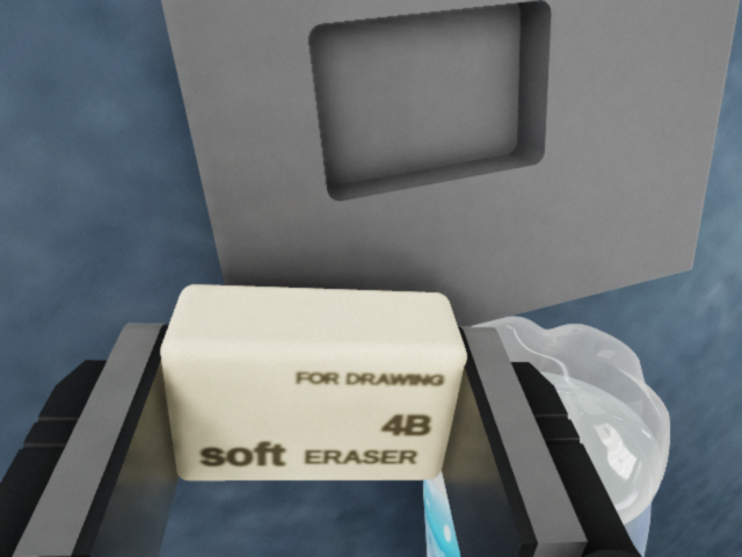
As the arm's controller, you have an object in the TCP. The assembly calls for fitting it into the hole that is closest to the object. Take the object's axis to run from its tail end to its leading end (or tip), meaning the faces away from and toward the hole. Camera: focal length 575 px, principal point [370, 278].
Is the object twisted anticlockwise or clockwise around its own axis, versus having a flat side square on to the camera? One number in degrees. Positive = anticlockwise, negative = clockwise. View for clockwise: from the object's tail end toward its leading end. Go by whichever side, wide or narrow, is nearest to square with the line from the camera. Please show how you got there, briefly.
Across its leading end, its midline runs from [188, 348] to [435, 353]
Square to the camera, that would run from [189, 351] to [436, 350]
So it's rolled about 2° clockwise
Answer: -2

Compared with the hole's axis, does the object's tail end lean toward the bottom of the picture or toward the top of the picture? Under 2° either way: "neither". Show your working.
Leading end at [315, 350]
10 mm back along its center line: [315, 394]
If it were straight, that would be at [330, 385]
The difference has a component of 7.3 px toward the bottom of the picture
At about 5.66 px/mm, that's 7.3 / 5.66 = 1.3 mm
Its tail end leans asin(1.3 / 10) = 7° that way, so its leading end points toward the top of the picture
Answer: down

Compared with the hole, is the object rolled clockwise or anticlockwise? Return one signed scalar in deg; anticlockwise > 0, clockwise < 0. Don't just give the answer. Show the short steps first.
Across its leading end, its midline runs from [188, 348] to [435, 353]
Matched to the hole, that would run from [191, 363] to [437, 338]
So it's rolled about 9° clockwise
Answer: -9

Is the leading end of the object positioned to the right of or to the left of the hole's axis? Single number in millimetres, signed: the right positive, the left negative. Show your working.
Leading end at [315, 350], hole at [439, 102]
Gap along the axis ≈ 12.4 mm
Pushed straight in, it lands at [299, 316]
Its miss has a component of 140.4 px to the left
Scale that way ≈ 5.53 px/mm
Offset = 140.4 / 5.53 = 25.4 mm
Answer: -25.4

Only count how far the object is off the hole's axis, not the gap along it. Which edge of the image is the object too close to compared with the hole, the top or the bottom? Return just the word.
bottom

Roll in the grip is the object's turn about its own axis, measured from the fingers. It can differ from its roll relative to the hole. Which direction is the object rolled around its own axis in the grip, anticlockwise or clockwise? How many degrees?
1° clockwise

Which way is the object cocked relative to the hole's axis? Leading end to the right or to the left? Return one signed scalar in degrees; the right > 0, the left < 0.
13

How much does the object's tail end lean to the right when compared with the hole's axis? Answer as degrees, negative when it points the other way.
-13
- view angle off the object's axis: 39°
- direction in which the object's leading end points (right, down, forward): [-0.08, -0.53, 0.84]
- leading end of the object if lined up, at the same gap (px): [473, 113]
